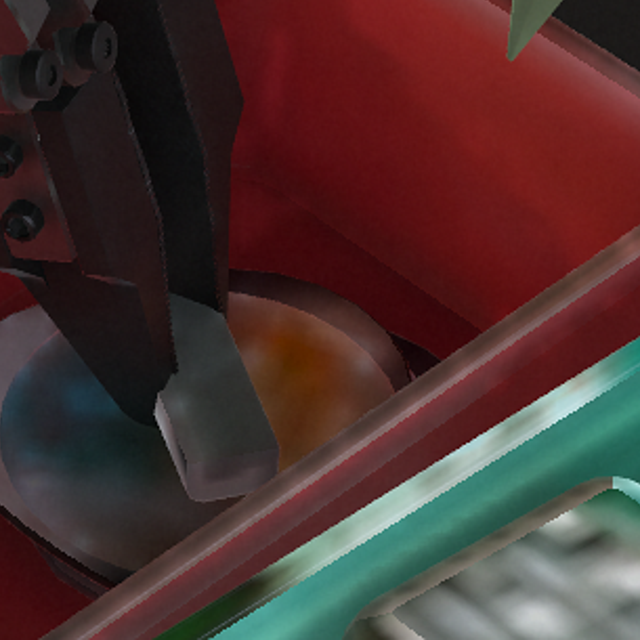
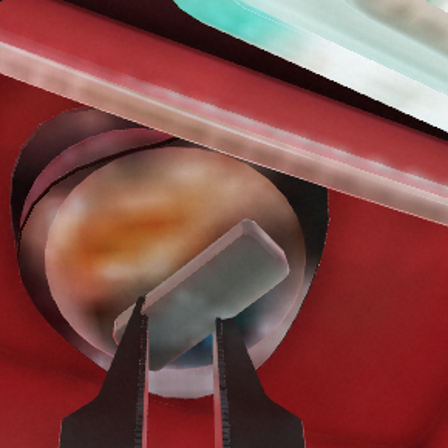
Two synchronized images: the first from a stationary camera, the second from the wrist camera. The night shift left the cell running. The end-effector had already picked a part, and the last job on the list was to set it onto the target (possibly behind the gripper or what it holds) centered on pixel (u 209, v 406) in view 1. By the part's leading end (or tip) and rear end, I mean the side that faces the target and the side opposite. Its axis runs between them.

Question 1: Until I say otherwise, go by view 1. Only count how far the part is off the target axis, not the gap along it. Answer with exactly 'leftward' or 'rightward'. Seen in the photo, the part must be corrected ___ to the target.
rightward

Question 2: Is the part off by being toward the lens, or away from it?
Toward the lens, 5.7 mm.
